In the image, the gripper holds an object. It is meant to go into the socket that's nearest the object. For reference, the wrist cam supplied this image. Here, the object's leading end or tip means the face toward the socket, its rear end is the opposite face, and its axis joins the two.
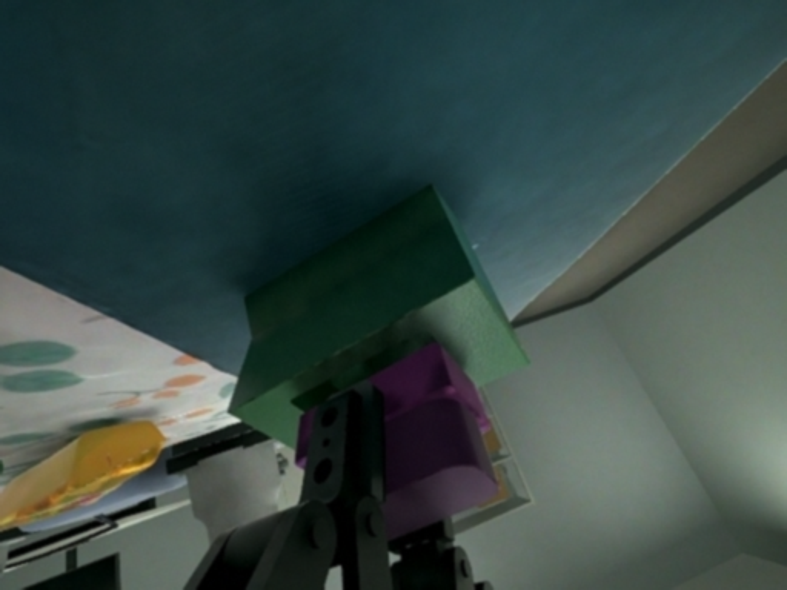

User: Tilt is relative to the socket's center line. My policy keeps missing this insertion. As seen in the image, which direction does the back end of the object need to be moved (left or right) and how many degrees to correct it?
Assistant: Left, 2 degrees

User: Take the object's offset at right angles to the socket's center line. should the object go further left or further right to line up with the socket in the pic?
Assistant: further left

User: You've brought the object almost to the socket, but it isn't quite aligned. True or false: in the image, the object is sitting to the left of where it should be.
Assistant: False

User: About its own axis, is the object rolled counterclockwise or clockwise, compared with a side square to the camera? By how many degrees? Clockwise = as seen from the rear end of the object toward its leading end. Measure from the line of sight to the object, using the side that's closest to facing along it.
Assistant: 30 deg counterclockwise

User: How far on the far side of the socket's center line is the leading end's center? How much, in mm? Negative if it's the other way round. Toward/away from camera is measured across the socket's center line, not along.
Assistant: -0.8

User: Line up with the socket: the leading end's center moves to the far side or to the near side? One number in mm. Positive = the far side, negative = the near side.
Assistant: +0.8

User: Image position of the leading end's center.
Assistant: [387, 401]

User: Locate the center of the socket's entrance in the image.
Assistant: [378, 389]

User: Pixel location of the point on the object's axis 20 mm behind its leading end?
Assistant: [393, 449]

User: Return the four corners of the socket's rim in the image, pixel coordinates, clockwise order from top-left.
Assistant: [287, 401], [426, 328], [468, 377], [341, 436]

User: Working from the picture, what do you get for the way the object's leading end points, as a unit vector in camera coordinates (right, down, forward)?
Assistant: [-0.11, -0.59, 0.80]

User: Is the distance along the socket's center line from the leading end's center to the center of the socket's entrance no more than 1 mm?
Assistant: no

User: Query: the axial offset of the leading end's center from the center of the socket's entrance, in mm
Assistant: 6.6

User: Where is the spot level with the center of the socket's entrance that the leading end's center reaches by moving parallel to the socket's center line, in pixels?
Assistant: [386, 387]
